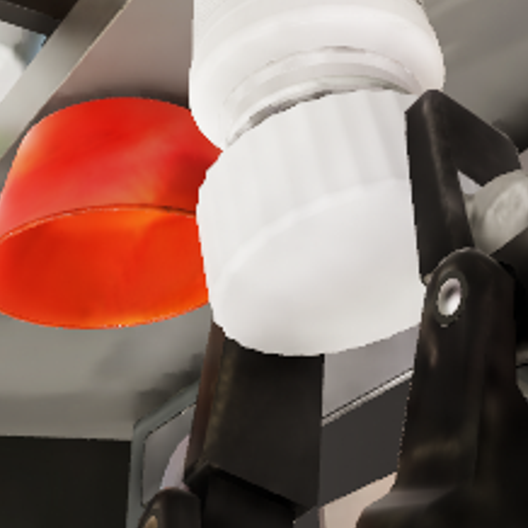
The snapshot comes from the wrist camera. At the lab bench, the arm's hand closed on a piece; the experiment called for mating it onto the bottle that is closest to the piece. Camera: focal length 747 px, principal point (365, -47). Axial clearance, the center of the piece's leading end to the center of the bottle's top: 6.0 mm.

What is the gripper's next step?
Tilt the piece's rear end 6.4 degrees left and 4.8 degrees farther from the camera, pivoting on its leading end. Shift the piece 1 mm left. Then guide it straight on.
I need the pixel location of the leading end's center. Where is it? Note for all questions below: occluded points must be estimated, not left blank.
(335, 184)
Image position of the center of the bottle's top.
(328, 156)
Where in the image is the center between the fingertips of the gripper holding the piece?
(359, 200)
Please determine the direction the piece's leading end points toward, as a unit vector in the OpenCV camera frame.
[-0.27, -0.59, 0.76]
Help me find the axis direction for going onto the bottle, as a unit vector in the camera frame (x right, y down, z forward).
[-0.16, -0.68, 0.72]
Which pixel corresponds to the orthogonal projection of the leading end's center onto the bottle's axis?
(332, 184)
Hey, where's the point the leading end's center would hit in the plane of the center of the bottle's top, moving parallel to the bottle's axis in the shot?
(331, 157)
